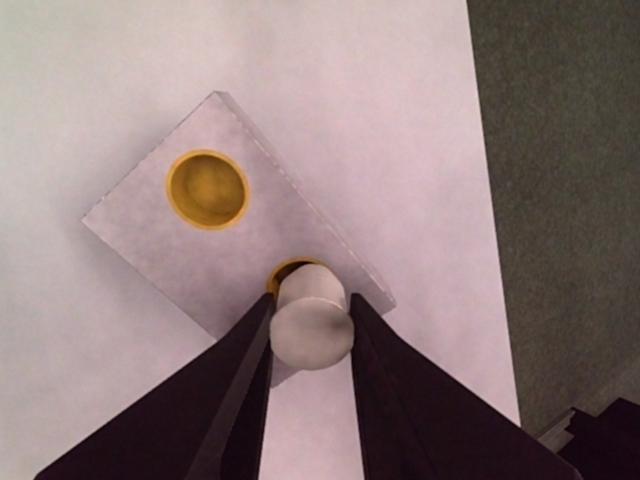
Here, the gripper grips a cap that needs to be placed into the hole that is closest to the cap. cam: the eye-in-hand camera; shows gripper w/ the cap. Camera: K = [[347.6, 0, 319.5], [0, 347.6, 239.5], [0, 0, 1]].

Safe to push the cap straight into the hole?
No. Shift the cap 3.5 mm left. Then push it straight in.

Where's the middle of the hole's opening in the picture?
[302, 290]

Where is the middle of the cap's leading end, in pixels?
[311, 293]

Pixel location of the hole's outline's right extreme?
[334, 290]

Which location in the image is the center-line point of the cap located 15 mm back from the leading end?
[311, 315]

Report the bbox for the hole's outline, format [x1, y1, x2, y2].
[270, 261, 334, 317]

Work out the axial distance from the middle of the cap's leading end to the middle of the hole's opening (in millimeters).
2.3

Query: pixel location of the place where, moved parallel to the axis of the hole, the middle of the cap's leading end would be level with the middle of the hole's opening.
[311, 290]

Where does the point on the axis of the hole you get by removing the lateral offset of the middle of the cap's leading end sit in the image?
[302, 293]
